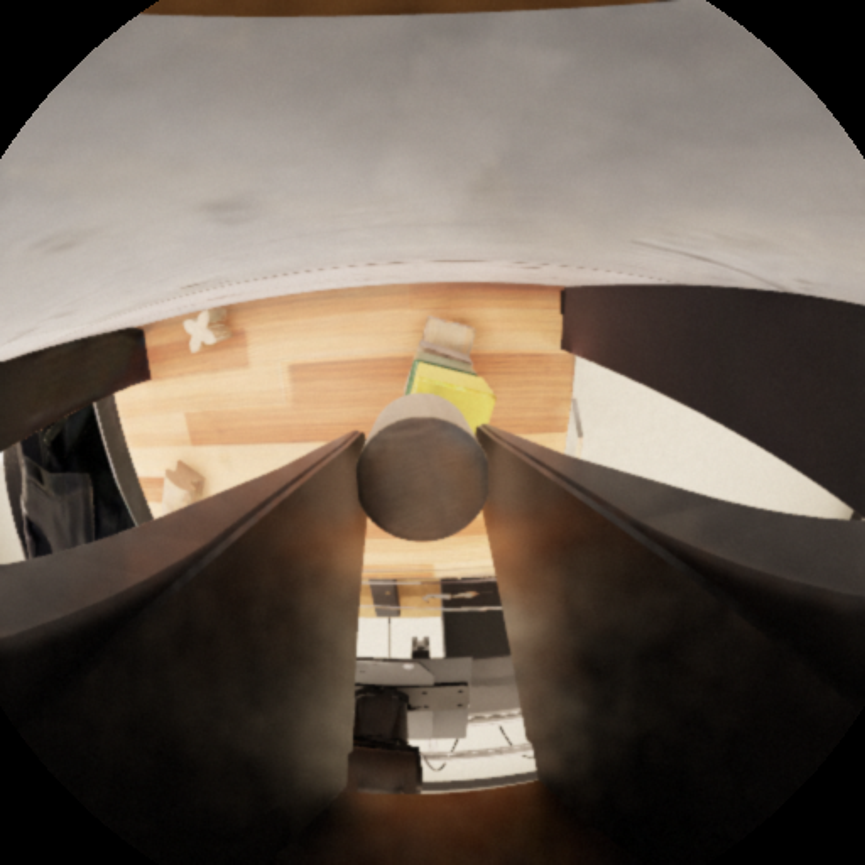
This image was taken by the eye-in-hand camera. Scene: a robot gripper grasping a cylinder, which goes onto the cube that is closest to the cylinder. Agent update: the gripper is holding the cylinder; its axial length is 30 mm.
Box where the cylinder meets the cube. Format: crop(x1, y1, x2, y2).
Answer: crop(310, 280, 540, 510)
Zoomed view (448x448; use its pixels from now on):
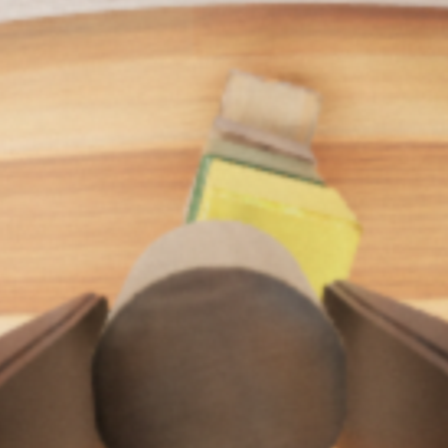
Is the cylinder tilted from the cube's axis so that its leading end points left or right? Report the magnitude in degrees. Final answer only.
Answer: Left, 1.7 degrees
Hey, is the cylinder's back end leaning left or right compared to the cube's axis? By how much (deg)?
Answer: Right, 1.7 degrees
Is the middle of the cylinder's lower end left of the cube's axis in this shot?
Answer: Yes
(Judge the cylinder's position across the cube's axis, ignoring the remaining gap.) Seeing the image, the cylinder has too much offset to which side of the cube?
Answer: The left
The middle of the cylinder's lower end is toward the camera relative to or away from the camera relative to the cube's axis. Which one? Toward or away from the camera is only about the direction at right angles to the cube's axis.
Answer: Toward
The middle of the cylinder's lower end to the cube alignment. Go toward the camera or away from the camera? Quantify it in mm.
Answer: Away, 4.3 mm
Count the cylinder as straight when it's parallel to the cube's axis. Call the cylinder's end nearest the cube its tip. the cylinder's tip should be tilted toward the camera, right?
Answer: yes
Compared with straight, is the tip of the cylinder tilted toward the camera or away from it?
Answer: The tip is tilted 5.9° away from the camera.
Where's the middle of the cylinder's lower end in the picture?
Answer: (216, 314)
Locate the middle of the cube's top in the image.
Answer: (266, 282)
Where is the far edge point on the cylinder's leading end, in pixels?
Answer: (225, 402)
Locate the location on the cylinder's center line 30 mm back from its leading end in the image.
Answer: (219, 397)
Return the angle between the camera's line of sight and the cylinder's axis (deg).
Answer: 16.7 degrees
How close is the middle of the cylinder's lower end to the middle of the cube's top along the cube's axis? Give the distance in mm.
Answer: 23.6 mm
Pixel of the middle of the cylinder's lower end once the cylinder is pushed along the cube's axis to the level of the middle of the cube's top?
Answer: (217, 263)
